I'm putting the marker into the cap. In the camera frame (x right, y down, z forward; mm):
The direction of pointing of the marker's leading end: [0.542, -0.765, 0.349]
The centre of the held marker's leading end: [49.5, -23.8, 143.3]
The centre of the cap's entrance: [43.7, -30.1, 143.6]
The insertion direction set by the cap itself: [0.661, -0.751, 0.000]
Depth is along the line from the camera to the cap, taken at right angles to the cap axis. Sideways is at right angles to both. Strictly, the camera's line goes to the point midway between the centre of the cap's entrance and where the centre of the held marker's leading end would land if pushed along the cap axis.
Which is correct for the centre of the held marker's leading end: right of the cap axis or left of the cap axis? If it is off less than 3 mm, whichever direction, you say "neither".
Right
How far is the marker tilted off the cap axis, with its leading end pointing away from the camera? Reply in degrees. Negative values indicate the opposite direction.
20
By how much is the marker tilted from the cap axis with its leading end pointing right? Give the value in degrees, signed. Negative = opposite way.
-8
